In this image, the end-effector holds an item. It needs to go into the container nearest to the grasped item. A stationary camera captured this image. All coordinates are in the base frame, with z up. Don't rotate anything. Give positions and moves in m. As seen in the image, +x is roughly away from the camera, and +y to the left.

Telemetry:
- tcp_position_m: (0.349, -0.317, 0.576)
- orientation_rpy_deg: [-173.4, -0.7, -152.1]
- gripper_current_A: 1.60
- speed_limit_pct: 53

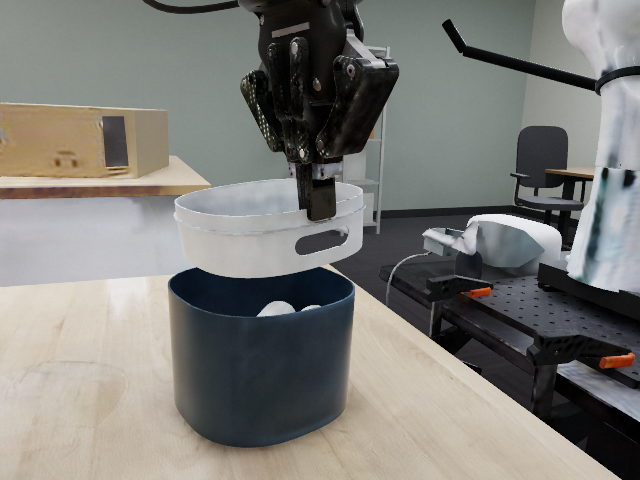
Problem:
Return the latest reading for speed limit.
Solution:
53%
